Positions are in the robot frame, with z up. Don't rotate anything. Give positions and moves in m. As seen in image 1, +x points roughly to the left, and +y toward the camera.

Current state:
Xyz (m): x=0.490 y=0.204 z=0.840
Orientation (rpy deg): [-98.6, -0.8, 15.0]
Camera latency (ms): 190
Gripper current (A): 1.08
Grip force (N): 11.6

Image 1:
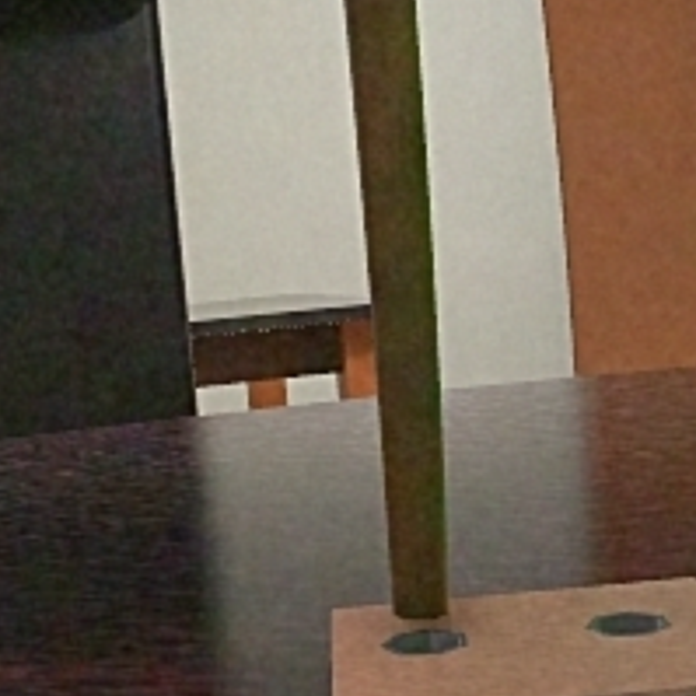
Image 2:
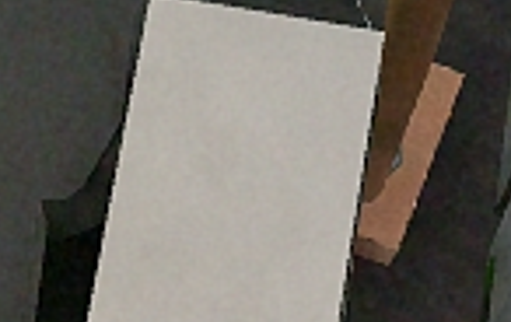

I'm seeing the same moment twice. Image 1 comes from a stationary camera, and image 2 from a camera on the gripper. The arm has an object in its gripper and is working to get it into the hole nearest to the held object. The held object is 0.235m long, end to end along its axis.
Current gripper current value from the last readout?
1.08 A
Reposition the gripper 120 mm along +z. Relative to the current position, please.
x=0.000 y=0.000 z=0.120
